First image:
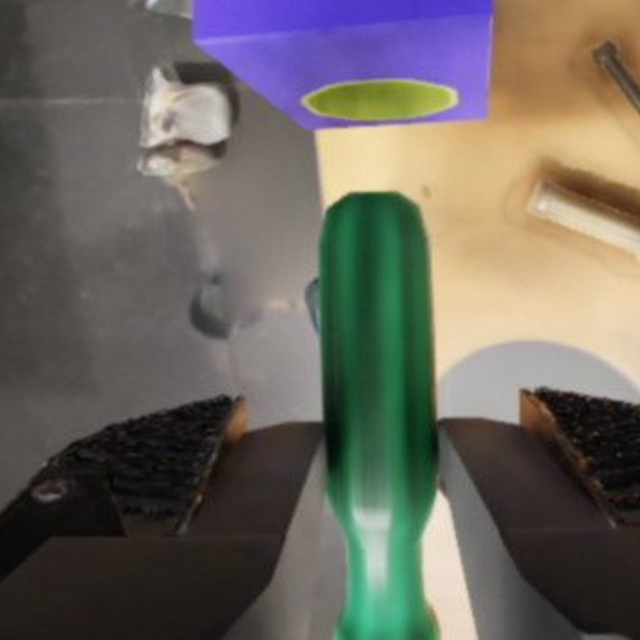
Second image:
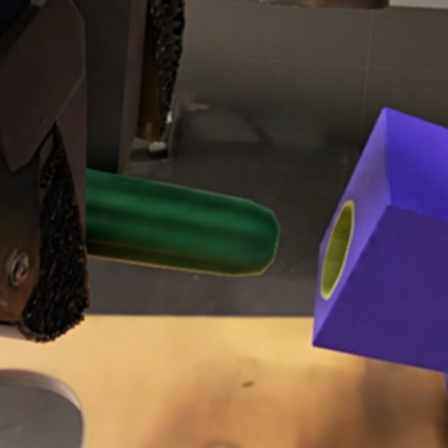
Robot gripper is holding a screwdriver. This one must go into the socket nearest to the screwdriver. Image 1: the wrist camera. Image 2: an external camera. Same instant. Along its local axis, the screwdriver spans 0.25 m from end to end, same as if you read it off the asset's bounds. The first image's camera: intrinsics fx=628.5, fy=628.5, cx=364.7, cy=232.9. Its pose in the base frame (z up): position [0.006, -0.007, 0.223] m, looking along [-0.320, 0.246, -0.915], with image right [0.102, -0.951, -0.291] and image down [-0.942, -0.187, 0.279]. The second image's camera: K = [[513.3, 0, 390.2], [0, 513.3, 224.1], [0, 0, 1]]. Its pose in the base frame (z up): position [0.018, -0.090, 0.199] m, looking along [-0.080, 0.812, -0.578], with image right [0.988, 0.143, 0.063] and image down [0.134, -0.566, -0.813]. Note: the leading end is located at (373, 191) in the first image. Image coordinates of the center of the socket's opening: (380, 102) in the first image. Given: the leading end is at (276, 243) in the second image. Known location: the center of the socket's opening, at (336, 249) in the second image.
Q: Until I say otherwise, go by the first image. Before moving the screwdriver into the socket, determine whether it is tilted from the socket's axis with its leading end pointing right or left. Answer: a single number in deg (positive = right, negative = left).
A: 0

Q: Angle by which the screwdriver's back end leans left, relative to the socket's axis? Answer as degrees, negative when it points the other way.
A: 0
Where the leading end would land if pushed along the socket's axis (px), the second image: (329, 257)
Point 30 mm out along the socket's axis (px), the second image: (232, 222)
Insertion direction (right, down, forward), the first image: [-0.02, -1.00, 0.05]
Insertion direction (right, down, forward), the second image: [0.92, 0.26, 0.29]

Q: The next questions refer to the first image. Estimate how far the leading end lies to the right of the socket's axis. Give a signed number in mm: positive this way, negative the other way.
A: -1.8
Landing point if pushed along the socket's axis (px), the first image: (371, 111)
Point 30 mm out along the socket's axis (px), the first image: (383, 258)
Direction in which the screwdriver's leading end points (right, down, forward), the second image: [0.97, 0.17, 0.19]

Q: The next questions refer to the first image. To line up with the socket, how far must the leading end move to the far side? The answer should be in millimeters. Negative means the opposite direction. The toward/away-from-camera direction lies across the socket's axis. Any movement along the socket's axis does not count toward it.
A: -7.4

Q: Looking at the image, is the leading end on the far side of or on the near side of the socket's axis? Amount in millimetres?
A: Far side, 7.4 mm

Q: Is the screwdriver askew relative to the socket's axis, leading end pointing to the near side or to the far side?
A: Near side

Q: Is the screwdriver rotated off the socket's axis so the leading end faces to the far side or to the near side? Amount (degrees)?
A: Near side, 8°
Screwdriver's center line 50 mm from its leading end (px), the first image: (380, 430)
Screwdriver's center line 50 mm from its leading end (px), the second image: (94, 213)
